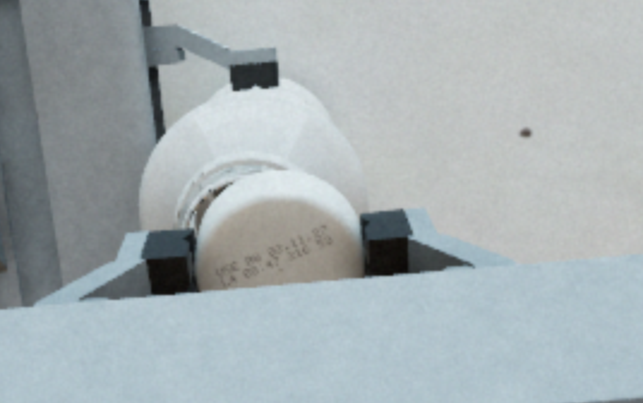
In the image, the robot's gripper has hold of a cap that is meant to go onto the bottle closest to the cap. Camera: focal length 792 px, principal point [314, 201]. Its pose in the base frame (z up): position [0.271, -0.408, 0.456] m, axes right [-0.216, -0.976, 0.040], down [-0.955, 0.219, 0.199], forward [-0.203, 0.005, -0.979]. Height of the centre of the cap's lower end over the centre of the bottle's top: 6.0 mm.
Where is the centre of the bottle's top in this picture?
[249, 243]

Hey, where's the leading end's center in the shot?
[280, 247]

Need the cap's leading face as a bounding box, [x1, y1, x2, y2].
[197, 169, 362, 318]

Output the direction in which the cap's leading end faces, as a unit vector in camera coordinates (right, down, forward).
[-0.05, -0.37, 0.93]

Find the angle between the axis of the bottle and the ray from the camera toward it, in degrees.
15°

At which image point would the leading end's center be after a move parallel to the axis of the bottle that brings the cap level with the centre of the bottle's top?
[280, 240]

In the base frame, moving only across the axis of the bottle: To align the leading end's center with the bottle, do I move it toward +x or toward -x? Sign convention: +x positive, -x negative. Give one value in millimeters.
1

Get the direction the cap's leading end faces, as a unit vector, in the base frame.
[0.18, -0.03, -0.98]

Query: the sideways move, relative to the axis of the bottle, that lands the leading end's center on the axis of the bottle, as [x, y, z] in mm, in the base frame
[1.0, 7.6, 0.0]

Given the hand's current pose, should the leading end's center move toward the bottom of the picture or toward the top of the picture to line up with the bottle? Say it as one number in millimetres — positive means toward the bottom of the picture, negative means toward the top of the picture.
1

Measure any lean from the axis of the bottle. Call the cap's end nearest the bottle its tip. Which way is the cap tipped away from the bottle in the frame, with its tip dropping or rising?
rising

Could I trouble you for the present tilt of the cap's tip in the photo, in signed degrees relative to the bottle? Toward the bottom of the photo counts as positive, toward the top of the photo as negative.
-10°

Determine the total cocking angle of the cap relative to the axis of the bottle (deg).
10°

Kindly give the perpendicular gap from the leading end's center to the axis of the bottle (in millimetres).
8 mm
